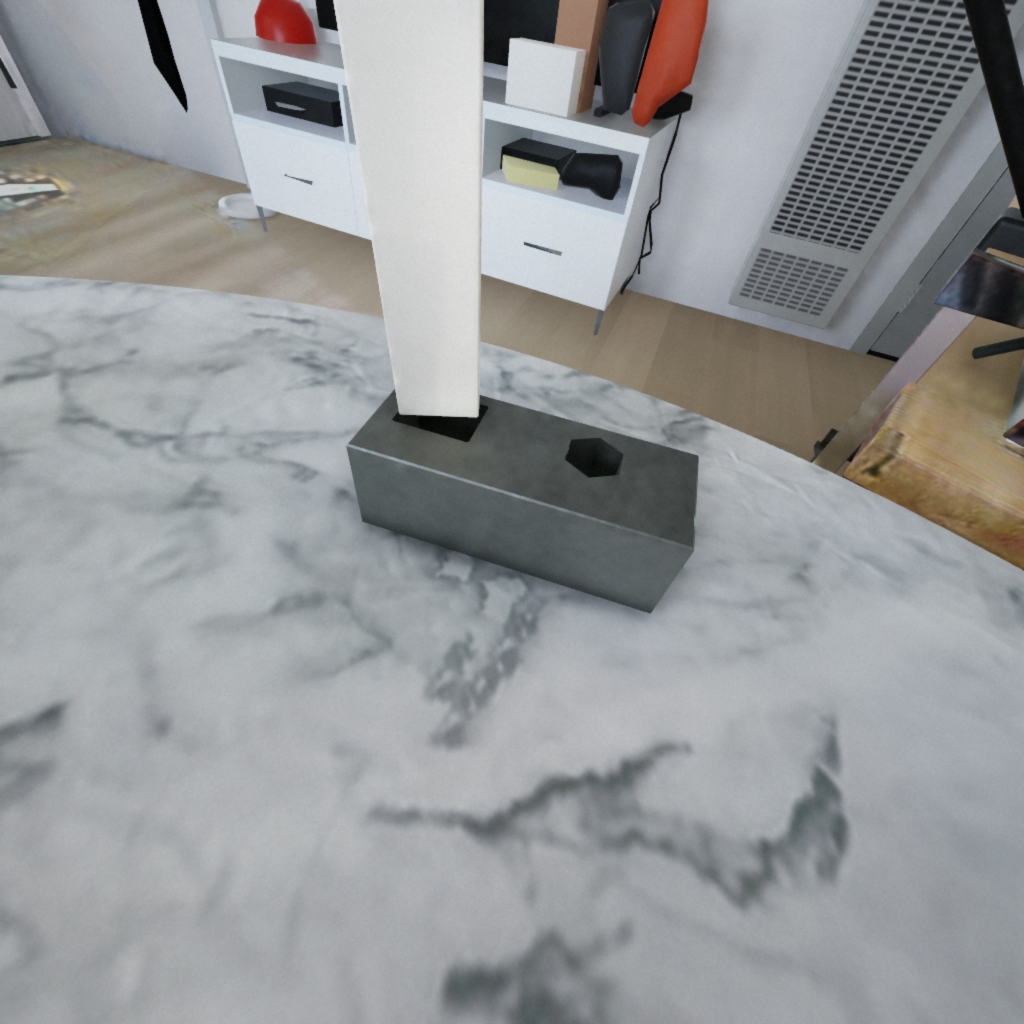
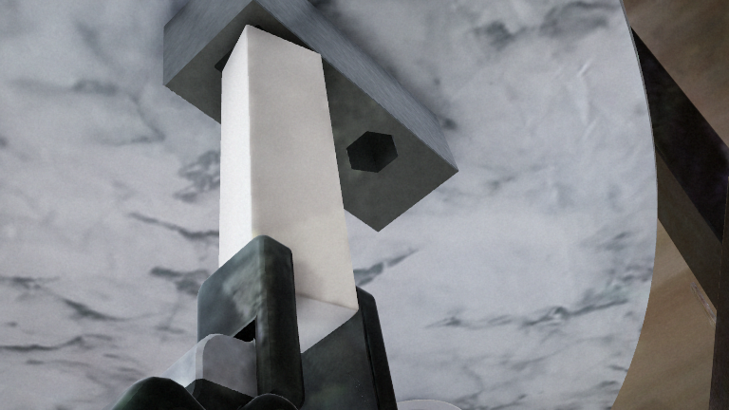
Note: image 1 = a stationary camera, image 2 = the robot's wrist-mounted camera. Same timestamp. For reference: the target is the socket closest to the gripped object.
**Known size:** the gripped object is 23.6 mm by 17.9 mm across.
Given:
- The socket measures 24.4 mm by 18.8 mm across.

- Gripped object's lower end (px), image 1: (441, 398)
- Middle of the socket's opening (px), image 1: (441, 413)
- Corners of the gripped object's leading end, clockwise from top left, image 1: (406, 379), (480, 382), (478, 418), (398, 415)
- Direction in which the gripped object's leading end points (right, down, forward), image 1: [-0.06, 0.63, 0.78]
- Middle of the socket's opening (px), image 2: (266, 69)
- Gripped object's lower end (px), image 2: (271, 63)
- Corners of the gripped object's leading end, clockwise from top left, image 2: (246, 22), (321, 53), (294, 100), (221, 72)
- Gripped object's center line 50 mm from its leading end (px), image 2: (279, 176)
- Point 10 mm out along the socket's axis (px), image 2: (269, 89)
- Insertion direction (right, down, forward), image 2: [-0.18, -0.68, 0.72]
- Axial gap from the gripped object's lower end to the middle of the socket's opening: 2.5 mm
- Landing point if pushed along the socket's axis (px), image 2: (270, 58)
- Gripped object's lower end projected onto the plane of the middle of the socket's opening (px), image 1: (441, 405)
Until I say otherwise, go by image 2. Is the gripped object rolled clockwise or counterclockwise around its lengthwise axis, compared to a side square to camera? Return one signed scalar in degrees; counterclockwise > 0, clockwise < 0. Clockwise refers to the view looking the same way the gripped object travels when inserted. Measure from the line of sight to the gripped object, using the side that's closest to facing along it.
-28
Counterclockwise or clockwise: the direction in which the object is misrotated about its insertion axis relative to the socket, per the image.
counterclockwise
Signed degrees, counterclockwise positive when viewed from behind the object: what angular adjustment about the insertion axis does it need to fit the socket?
-19
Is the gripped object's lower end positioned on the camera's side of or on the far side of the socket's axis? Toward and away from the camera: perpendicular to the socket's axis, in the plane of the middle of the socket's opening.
Camera's side
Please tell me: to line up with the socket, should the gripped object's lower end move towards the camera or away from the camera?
Away
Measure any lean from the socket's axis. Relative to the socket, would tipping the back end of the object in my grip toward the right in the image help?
Yes
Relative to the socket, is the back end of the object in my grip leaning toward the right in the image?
No
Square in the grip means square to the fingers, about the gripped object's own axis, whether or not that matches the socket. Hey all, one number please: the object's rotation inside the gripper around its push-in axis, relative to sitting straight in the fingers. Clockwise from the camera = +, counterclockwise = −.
-16°
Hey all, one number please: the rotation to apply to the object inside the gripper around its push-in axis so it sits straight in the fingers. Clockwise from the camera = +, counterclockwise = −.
16°
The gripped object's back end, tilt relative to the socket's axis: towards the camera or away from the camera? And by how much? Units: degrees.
0°
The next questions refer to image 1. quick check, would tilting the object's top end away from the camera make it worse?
no
